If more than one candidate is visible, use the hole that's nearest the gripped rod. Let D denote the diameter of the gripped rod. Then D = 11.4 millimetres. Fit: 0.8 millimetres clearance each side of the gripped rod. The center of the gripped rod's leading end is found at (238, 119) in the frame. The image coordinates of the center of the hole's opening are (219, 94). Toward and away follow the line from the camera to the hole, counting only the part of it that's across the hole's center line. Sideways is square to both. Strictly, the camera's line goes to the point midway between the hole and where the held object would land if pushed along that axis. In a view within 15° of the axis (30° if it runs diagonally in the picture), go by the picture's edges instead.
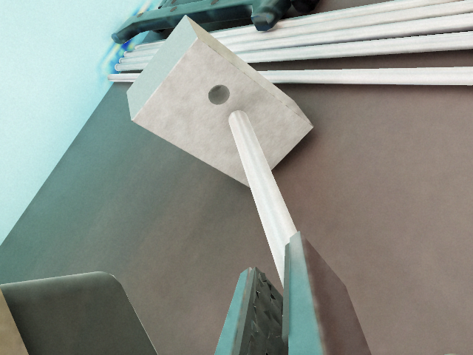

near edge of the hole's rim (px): (214, 86)
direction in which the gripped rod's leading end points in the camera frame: [-0.15, -0.51, 0.85]
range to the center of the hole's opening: 26.4 cm
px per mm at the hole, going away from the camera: 1.5
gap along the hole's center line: 11.4 mm
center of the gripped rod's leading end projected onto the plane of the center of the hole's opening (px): (233, 109)
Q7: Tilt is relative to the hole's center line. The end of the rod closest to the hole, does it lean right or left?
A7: It leans right.
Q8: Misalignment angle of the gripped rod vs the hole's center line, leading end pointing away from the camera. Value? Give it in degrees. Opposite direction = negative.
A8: 9.9
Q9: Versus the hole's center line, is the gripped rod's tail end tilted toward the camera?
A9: yes
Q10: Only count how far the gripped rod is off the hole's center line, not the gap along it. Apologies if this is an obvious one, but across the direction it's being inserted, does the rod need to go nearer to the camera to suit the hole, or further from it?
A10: nearer
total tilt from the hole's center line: 10.4°
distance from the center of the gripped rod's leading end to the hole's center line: 14.2 mm
